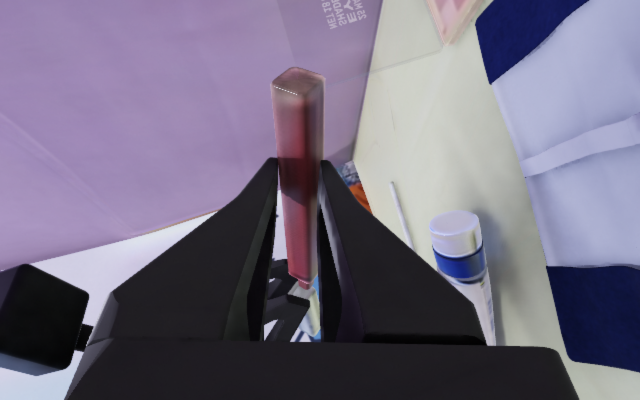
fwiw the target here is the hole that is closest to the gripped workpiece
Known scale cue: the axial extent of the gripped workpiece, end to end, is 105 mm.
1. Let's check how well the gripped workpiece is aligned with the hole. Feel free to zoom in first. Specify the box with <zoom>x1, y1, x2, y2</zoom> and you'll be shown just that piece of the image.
<zoom>270, 230, 370, 330</zoom>
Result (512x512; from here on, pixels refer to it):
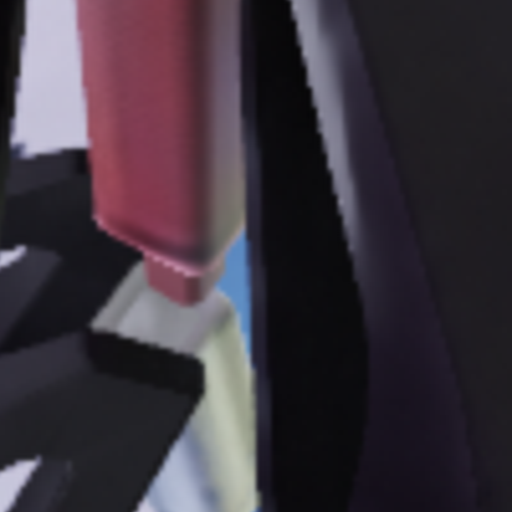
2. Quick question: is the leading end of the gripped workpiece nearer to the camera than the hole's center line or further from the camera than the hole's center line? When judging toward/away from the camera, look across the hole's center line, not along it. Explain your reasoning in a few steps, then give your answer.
Leading end at (185, 271), hole at (158, 322)
Gap along the axis ≈ 17.3 mm
Pushed straight in, it lands at (210, 354)
Its miss has a component of 47.2 px nearer to the camera
Scale that way ≈ 9.22 px/mm
Offset = 47.2 / 9.22 = 5.1 mm
=> nearer
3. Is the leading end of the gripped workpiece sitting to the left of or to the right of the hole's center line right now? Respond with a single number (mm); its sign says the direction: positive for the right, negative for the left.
+3.9
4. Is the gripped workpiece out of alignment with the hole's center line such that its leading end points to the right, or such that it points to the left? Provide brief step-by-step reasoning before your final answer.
Leading end at (185, 271)
30 mm back along its center line: (176, 76)
If it were straight, that would be at (131, 94)
The difference has a component of 48.6 px to the right
At about 12.5 px/mm, that's 48.6 / 12.5 = 3.9 mm
Its rear end leans asin(3.9 / 30) = 7° that way, so its leading end points to the left
=> left
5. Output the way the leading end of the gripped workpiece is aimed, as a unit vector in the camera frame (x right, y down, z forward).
[0.00, 0.68, 0.73]
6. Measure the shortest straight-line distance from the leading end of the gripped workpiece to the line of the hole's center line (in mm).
6.4 mm
